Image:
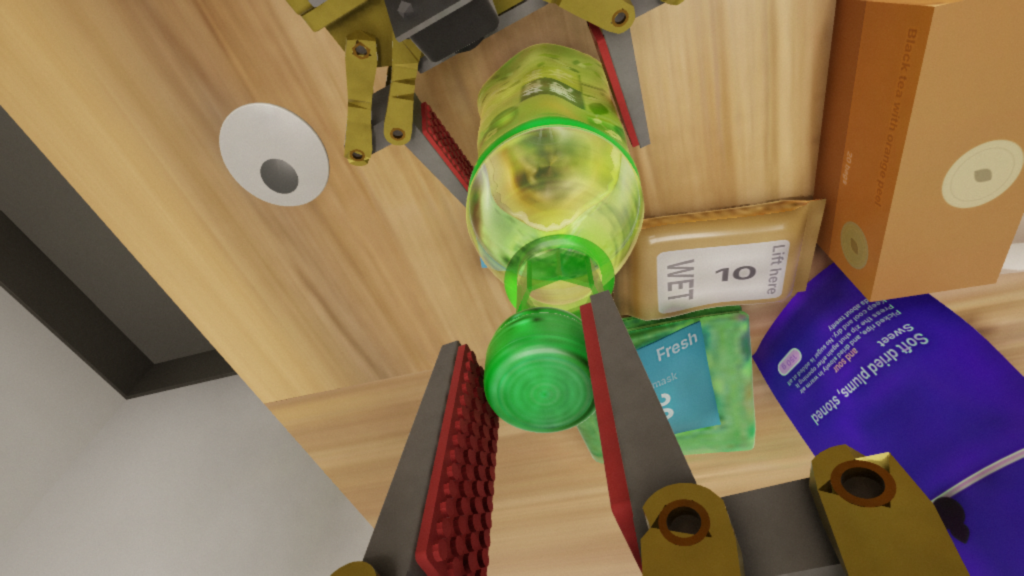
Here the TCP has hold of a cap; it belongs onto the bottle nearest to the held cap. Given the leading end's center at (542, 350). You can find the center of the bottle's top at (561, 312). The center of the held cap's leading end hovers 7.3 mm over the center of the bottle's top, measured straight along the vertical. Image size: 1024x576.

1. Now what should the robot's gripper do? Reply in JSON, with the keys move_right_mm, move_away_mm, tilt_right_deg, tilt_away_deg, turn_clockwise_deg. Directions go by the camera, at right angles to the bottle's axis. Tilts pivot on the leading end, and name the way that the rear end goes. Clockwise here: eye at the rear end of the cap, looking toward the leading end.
{"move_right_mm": 5.5, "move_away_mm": -6.8, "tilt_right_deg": -1, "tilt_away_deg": 5, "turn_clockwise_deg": 0}
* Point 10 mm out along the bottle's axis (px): (563, 337)
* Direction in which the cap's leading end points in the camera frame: [0.02, -0.51, 0.86]
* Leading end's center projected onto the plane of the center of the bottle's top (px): (542, 332)
